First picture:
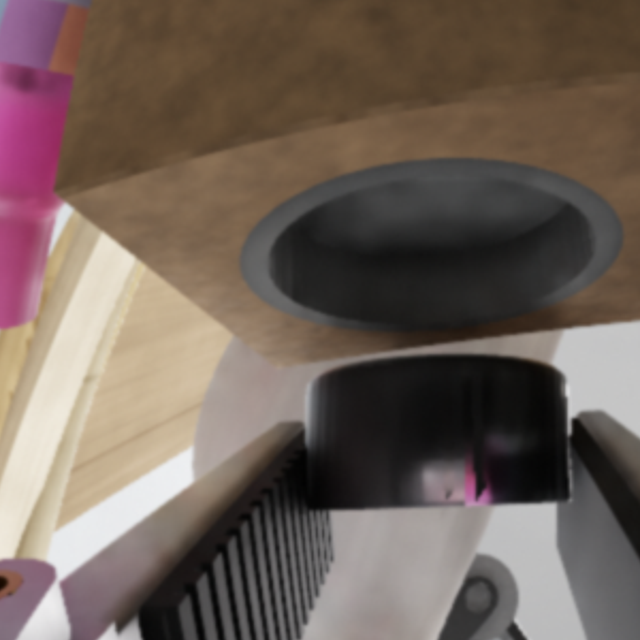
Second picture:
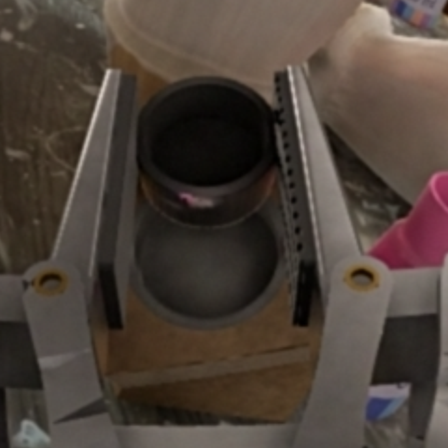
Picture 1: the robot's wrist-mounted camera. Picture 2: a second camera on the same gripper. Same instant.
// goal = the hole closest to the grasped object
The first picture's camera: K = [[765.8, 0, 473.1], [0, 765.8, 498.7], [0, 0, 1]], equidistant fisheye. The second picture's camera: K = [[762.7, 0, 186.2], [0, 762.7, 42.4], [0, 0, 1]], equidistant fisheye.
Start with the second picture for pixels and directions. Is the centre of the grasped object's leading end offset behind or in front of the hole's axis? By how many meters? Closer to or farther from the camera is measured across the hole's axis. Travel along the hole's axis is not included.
0.0182 m behind
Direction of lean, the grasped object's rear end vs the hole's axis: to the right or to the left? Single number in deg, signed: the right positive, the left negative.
4
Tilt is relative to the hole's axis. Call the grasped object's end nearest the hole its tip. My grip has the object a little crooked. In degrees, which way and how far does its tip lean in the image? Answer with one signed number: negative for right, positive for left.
4°
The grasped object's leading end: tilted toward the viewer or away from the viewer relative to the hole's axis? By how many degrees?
7° toward
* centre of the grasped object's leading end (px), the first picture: (436, 377)
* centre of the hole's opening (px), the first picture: (432, 263)
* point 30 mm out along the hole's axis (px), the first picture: (454, 523)
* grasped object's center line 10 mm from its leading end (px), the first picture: (438, 451)
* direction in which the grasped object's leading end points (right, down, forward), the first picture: [-0.04, -1.00, 0.00]
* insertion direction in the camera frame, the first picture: [-0.09, -0.99, 0.14]
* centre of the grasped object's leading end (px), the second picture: (207, 170)
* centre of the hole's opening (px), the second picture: (206, 248)
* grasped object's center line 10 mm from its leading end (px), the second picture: (206, 149)
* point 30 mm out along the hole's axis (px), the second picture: (197, 208)
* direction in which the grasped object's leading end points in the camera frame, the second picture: [0.04, 0.65, 0.76]
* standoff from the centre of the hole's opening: 0.0080 m
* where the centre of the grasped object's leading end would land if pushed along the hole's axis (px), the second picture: (209, 182)
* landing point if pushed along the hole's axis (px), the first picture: (432, 322)
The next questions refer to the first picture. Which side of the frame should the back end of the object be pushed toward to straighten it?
Right
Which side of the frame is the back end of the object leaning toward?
Left
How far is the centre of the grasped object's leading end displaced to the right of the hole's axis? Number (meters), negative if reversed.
-0.0007
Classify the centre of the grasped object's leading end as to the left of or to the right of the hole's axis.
left
